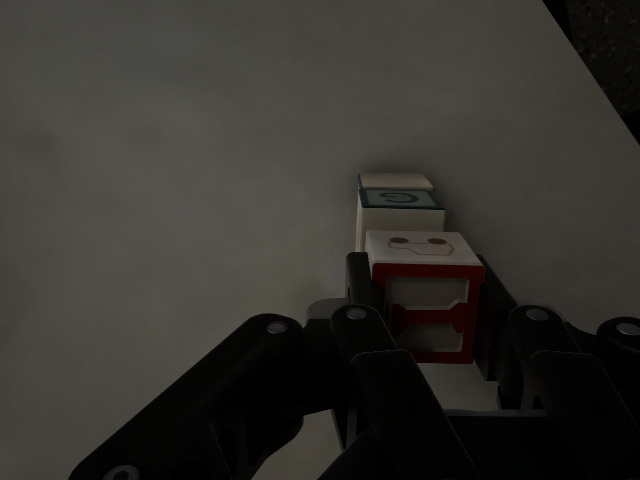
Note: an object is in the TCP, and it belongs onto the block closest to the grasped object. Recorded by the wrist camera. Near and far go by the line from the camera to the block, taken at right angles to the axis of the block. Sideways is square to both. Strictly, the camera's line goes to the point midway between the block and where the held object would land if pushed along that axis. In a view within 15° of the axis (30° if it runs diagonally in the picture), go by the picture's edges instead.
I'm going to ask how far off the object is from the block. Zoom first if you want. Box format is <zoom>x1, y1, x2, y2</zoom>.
<zoom>310, 160, 500, 350</zoom>
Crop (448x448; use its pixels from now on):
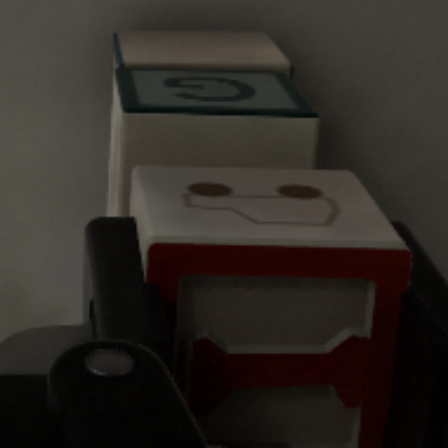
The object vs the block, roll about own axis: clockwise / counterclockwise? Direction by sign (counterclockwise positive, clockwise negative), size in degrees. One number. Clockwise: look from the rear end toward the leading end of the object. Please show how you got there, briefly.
Across its leading end, its midline runs from (126, 266) to (343, 272)
Matched to the block, that would run from (126, 266) to (343, 272)
So it's rolled about 0°
Answer: 0
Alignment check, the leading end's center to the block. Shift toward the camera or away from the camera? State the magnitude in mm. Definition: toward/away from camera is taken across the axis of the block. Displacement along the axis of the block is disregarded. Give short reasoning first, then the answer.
Leading end at (235, 269), block at (214, 206)
Gap along the axis ≈ 22.1 mm
Pushed straight on, it lands at (216, 217)
Its miss has a component of 10.6 px away from the camera
Scale that way ≈ 6.11 px/mm
Offset = 10.6 / 6.11 = 1.7 mm
Answer: toward, 1.7 mm
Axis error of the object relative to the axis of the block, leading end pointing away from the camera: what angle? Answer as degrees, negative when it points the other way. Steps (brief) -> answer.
If it were straight, the object would be seen about 23° from end-on
It's seen about 23° from end-on
Its rear end leans 23 - 23 = 0°
Answer: 0
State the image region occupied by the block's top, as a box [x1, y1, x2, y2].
[112, 107, 322, 300]
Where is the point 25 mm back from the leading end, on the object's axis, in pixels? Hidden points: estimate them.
(263, 347)
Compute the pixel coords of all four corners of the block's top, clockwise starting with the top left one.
(121, 107), (322, 113), (304, 300), (112, 294)
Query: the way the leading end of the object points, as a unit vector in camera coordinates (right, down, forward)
[0.02, -0.32, 0.95]
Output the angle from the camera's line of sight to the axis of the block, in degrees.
20°
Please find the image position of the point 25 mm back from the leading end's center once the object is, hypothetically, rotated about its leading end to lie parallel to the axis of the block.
(262, 345)
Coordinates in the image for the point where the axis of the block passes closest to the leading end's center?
(233, 257)
